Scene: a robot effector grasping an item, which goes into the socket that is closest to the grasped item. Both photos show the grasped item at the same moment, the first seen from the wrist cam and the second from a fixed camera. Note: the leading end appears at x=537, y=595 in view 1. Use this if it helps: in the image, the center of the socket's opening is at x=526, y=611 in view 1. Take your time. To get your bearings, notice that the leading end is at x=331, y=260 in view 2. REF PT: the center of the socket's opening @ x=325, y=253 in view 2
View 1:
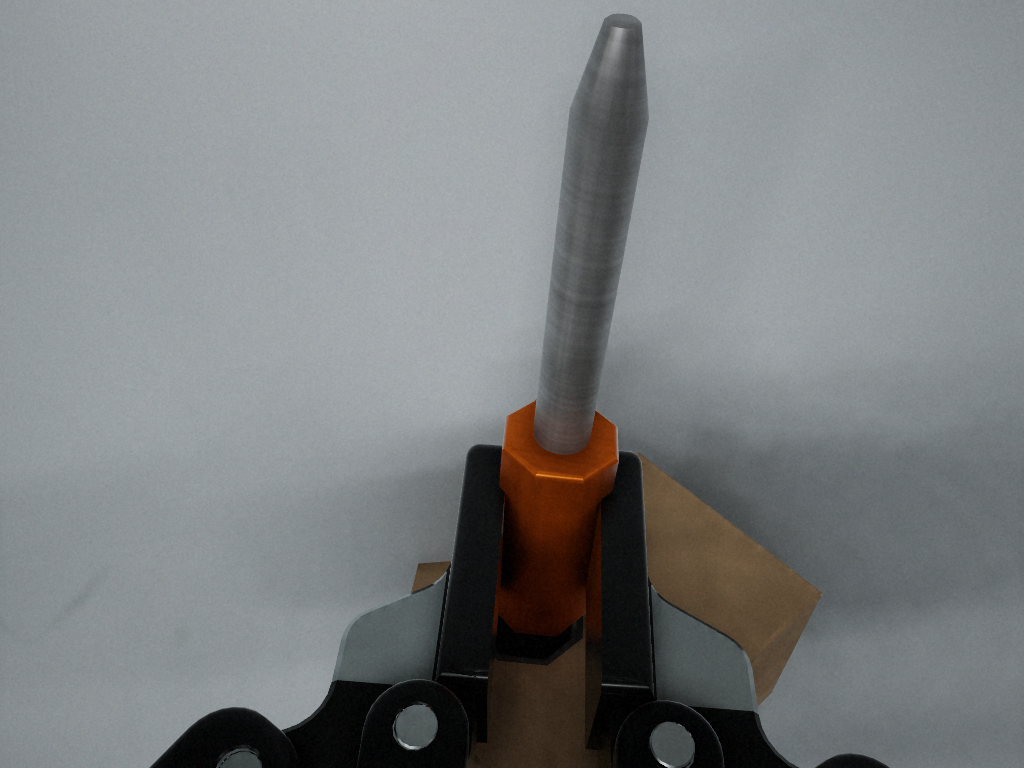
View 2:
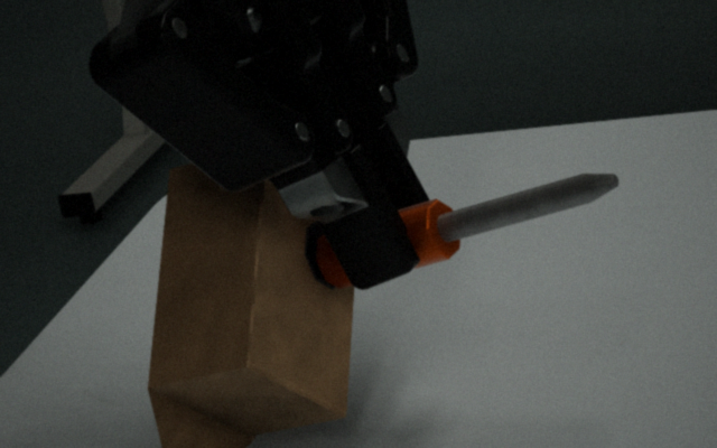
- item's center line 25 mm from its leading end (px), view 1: x=551, y=502
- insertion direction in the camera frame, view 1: [-0.06, 0.76, 0.64]
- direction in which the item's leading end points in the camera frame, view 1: [-0.06, 0.74, 0.67]
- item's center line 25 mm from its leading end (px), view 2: x=401, y=240
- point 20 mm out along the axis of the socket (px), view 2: x=382, y=240
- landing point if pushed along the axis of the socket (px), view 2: x=325, y=261
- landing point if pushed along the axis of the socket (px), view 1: x=536, y=603

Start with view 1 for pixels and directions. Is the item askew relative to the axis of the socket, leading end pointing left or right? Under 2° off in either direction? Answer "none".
none

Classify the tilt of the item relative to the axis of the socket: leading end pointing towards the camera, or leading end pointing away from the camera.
away

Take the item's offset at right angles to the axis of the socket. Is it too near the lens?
No

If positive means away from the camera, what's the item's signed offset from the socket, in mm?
+1.9 mm

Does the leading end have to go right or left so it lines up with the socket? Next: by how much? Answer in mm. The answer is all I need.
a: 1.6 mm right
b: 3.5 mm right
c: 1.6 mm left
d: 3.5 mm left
c
